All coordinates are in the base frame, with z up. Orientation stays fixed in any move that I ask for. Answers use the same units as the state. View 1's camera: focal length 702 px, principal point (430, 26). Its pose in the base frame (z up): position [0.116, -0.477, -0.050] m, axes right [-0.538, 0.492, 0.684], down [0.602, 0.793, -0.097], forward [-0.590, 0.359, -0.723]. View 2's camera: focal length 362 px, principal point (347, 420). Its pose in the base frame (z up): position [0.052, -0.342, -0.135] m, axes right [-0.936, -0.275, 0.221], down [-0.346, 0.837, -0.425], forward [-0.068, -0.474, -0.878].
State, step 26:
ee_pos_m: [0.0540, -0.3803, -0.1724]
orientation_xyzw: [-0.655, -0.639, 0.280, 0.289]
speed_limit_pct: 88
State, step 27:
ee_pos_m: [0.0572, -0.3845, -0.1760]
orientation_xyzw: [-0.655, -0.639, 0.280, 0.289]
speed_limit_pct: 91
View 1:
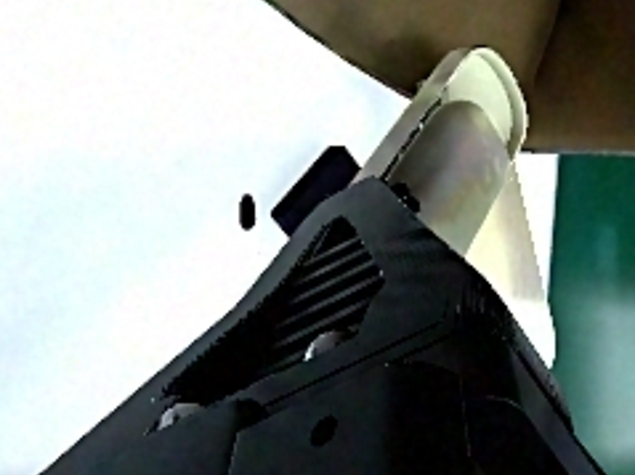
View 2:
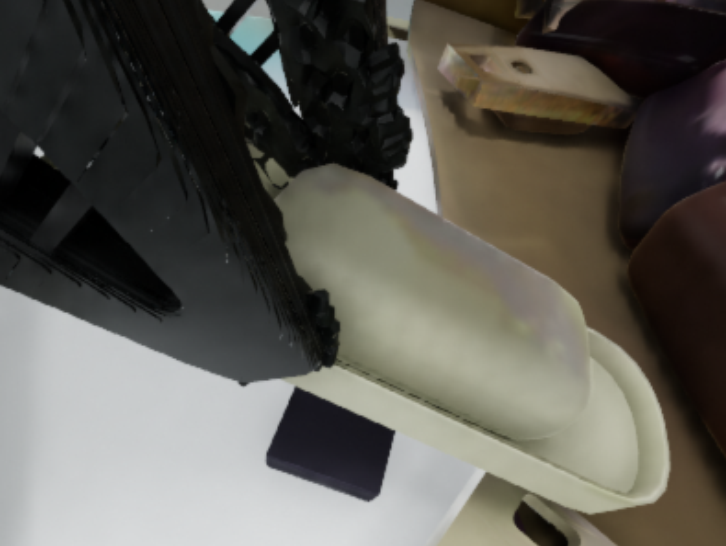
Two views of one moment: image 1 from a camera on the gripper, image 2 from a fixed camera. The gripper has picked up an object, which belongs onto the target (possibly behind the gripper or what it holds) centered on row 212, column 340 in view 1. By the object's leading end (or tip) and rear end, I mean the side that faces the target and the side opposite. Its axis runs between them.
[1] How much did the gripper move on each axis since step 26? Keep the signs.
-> [0.0032, -0.0042, -0.0036]
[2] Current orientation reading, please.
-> [-0.655, -0.639, 0.280, 0.289]
